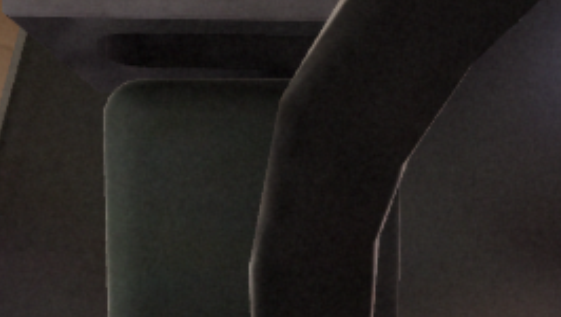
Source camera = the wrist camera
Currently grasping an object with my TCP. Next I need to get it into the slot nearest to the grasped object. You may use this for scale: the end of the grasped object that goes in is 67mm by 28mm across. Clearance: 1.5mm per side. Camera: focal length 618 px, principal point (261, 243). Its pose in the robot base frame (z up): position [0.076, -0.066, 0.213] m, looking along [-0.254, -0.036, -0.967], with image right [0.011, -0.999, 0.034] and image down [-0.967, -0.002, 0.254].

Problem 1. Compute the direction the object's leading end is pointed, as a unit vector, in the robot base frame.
[0.98, 0.01, -0.18]

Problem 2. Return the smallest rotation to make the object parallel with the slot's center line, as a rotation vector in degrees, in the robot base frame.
[0, 1, 0]

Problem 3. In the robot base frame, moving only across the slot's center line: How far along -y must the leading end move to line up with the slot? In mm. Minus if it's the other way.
+0.9

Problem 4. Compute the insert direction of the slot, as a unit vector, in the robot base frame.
[0.98, 0.00, -0.20]

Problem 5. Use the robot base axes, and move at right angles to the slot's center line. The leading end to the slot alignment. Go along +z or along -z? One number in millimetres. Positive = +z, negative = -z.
+2.4

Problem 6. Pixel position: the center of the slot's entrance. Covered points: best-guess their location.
(257, 53)

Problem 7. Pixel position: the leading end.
(253, 83)

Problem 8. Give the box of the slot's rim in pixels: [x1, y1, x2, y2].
[85, 32, 429, 70]

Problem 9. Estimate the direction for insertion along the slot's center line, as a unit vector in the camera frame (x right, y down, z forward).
[0.00, -1.00, -0.06]

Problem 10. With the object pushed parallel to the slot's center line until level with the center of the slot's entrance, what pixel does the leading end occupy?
(253, 56)

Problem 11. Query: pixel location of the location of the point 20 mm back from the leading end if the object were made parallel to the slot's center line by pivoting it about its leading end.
(252, 169)
